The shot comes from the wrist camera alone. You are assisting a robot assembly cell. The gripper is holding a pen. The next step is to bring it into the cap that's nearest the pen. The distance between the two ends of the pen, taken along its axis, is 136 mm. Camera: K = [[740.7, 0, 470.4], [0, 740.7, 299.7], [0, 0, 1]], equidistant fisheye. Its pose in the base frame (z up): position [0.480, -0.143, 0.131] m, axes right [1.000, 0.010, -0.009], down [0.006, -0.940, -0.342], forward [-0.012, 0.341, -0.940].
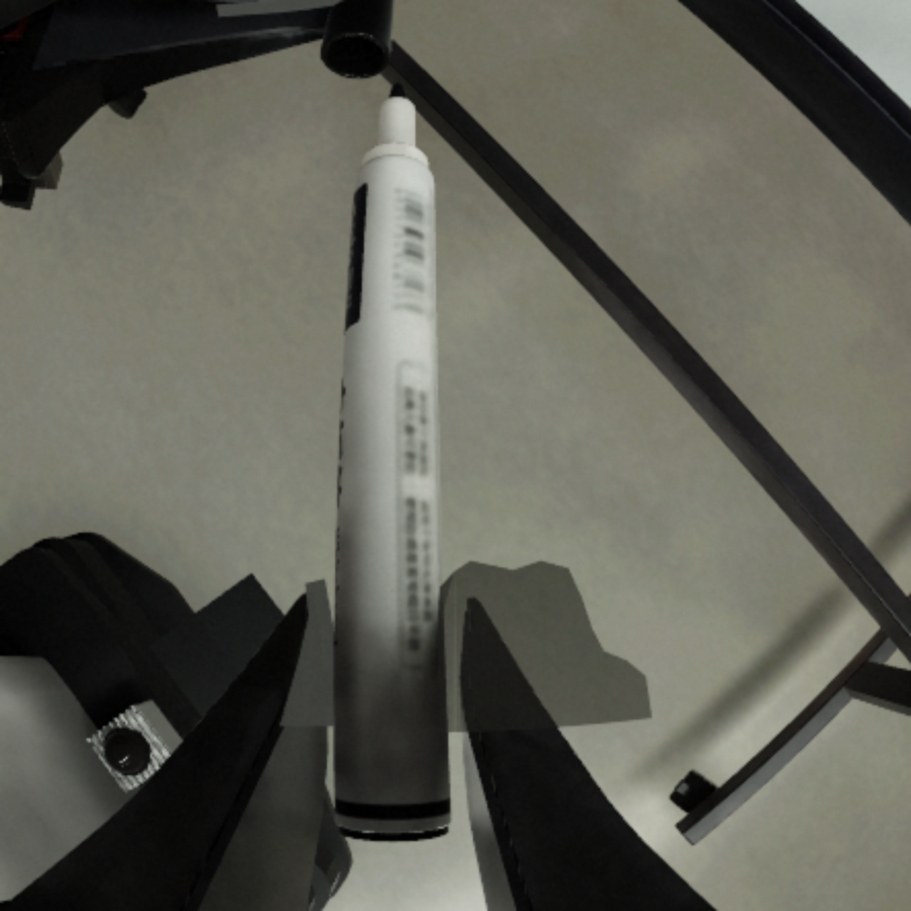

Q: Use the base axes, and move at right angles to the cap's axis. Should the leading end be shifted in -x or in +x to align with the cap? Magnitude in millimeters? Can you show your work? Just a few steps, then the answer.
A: Move right ≈ -9.5 mm, along [0.98, -0.01, -0.18]
Move away from the camera ≈ -7.2 mm, along [-0.18, -0.06, -0.98]
x: -9.5 × 0.98 + -7.2 × -0.18 = -8.0 mm
So: 8.0 mm -x
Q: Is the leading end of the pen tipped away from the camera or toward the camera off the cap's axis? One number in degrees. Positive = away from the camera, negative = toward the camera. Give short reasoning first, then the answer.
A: If it were straight, the pen would be seen about 50° from end-on
It's seen about 43° from end-on
Its back end leans 50 - 43 = 7° toward the camera, so its leading end points away from the camera
So: 7
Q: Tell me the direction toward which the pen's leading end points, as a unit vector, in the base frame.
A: [-0.05, 0.98, -0.18]
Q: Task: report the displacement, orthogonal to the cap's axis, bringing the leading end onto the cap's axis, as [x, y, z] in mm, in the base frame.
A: [-8.0, 0.5, 8.7]
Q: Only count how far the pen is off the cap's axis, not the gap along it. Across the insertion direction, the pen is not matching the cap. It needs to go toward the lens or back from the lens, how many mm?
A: Toward the lens, 7.2 mm.
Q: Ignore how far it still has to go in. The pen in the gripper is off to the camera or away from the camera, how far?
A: Away from the camera, 7.2 mm.
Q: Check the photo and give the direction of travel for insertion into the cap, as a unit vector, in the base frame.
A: [0.00, 1.00, -0.06]
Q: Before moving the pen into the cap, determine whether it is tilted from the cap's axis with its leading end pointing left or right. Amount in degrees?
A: 1° left
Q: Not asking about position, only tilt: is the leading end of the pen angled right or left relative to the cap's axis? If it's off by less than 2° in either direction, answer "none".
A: none
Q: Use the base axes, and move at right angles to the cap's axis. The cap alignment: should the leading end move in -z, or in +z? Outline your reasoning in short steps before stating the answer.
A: Move right ≈ -9.5 mm, along [0.98, -0.01, -0.18]
Move away from the camera ≈ -7.2 mm, along [-0.18, -0.06, -0.98]
z: -9.5 × -0.18 + -7.2 × -0.98 = 8.8 mm
So: +z
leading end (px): [398, 84]
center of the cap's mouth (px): [355, 57]
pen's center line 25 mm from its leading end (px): [394, 173]
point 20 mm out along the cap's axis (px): [344, 136]
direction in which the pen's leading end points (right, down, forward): [-0.04, -0.86, 0.51]
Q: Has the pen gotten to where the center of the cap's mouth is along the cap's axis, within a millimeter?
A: yes
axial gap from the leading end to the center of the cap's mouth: 0.1 mm
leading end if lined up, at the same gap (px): [355, 57]
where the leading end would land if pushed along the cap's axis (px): [398, 83]
